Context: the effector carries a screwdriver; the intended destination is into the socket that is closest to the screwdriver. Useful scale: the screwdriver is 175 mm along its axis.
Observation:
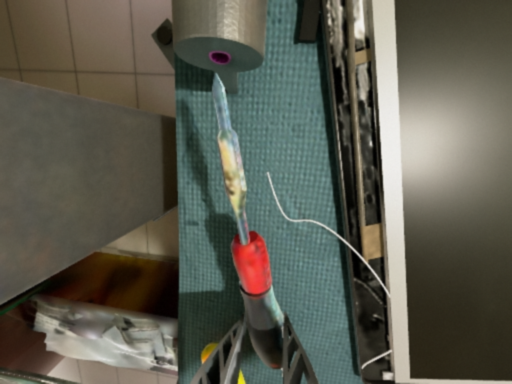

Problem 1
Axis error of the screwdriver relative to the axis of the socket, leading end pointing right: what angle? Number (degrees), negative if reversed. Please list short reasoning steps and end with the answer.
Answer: Leading end at (215, 73)
50 mm back along its center line: (244, 197)
If it were straight, that would be at (214, 204)
The difference has a component of 30.8 px right
At about 2.29 px/mm, that's 30.8 / 2.29 = 13.4 mm
Its rear end leans asin(13.4 / 50) = 16° that way, so its leading end points left
Answer: -16
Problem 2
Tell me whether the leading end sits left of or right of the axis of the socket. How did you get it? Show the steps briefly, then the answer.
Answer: Leading end at (215, 73), socket at (220, 58)
Gap along the axis ≈ 4.4 mm
Pushed straight in, it lands at (215, 59)
Its miss has a component of 5.2 px left
Scale that way ≈ 2.9 px/mm
Offset = 5.2 / 2.9 = 1.8 mm
Answer: Left
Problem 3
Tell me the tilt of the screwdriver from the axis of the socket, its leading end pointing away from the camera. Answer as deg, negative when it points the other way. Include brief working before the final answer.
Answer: If it were straight, the screwdriver would be seen about 75° from end-on
It's seen about 80° from end-on
Its rear end leans 80 - 75 = 5° away from the camera, so its leading end points towards the camera
Answer: -5
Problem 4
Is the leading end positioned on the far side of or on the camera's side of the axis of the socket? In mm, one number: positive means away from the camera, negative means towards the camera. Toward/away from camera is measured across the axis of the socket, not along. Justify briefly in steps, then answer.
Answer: Leading end at (215, 73), socket at (220, 58)
Gap along the axis ≈ 4.4 mm
Pushed straight in, it lands at (215, 59)
Its miss has a component of 2.2 px away from the camera
Scale that way ≈ 1.06 px/mm
Offset = 2.2 / 1.06 = 2.1 mm
Answer: 2.1
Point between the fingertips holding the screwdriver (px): (263, 304)
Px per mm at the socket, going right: 2.9
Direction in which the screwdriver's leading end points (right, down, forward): [-0.19, -0.91, -0.37]
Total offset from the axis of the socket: 2.7 mm
